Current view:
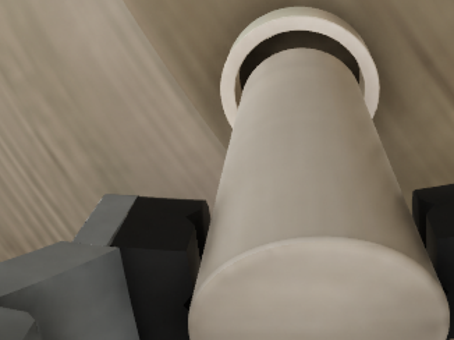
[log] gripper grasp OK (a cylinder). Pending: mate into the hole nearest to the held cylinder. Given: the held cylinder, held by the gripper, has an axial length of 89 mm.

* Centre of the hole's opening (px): [299, 92]
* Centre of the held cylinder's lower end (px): [301, 103]
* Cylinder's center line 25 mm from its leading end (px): [303, 142]
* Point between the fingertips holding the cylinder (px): [312, 231]
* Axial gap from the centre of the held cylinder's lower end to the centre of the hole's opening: 4.1 mm
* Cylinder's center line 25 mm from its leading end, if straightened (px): [302, 140]
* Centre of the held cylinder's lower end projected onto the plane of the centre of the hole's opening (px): [301, 98]
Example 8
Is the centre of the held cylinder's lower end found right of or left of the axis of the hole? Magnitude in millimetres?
0.3 mm right
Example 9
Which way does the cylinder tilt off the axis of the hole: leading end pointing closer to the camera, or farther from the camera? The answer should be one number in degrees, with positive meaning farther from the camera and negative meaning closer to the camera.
-0.8
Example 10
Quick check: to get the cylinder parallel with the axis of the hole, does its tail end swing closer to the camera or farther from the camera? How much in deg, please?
0.8 degrees closer
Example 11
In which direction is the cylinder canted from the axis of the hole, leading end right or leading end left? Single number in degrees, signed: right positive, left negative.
-0.2
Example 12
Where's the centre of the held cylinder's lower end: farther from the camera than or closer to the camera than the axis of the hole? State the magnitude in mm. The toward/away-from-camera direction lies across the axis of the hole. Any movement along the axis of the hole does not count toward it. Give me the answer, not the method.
1.7 mm farther
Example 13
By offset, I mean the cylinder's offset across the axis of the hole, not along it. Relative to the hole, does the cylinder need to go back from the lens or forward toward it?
Forward toward the lens, 1.7 mm.
